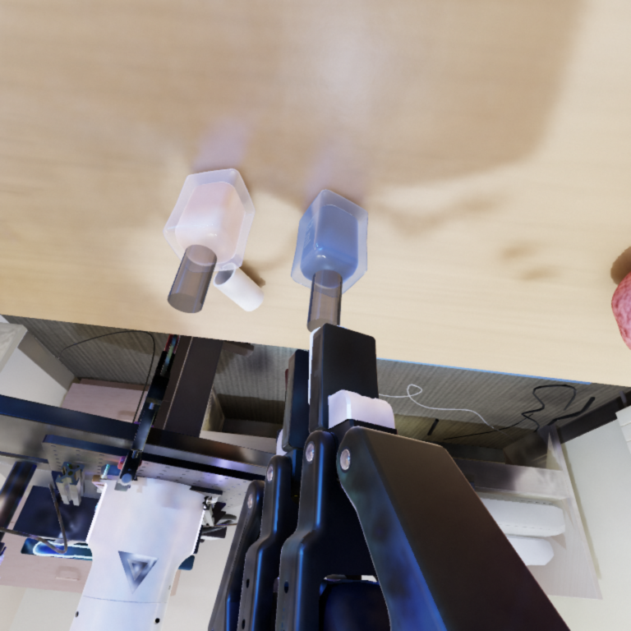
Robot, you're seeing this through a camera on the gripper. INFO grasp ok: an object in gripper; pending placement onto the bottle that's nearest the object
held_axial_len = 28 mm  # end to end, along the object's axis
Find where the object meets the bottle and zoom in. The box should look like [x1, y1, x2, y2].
[270, 280, 370, 380]
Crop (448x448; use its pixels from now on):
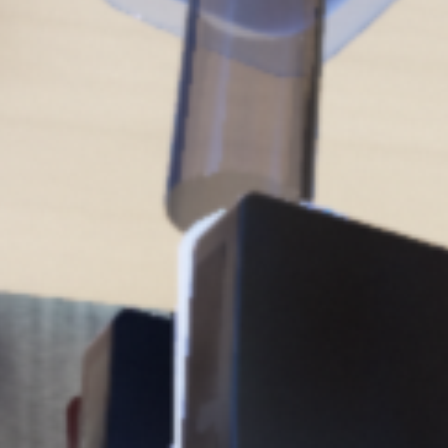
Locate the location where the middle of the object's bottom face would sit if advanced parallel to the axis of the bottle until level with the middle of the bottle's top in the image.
[280, 217]
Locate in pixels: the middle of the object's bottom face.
[277, 253]
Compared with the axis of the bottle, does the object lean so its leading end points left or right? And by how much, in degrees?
left, 3.4°
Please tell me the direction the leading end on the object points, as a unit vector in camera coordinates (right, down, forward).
[0.03, -0.82, 0.57]
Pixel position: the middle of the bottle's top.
[238, 213]
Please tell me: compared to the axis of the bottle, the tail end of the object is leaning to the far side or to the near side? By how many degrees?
near side, 0.2°
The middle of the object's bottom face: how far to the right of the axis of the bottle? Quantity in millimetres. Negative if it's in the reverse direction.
3.7
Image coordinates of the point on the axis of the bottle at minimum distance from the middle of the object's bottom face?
[235, 249]
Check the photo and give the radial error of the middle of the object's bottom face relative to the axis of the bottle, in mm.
3.7 mm
